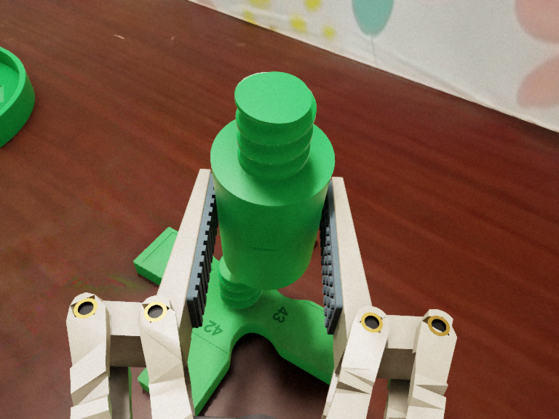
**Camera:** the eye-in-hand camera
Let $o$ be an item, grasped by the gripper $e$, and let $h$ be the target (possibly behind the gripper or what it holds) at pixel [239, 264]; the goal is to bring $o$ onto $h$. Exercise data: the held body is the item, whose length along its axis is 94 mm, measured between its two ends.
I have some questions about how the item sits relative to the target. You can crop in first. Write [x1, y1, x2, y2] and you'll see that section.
[160, 140, 420, 400]
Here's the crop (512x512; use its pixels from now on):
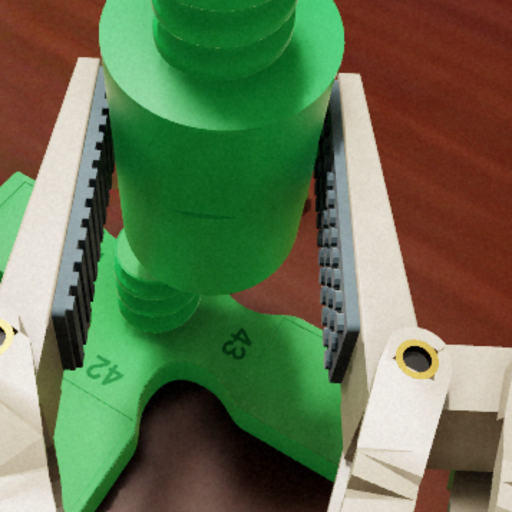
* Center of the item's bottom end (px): (211, 213)
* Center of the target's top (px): (156, 245)
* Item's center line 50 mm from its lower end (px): (218, 88)
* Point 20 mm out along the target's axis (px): (154, 198)
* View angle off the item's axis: 28°
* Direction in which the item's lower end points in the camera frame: [-0.05, 0.55, 0.83]
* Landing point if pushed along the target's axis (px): (209, 263)
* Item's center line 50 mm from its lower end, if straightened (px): (217, 56)
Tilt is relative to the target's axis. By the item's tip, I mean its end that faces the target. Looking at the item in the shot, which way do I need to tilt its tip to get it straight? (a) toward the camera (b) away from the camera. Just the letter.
a
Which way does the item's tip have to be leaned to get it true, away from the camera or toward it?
Toward
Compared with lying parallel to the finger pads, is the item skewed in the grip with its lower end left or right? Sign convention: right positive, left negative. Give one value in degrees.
0
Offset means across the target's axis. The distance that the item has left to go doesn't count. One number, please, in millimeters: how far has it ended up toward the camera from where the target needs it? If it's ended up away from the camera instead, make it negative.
+6 mm
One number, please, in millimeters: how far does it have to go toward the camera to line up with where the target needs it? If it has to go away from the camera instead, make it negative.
-6 mm
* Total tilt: 9°
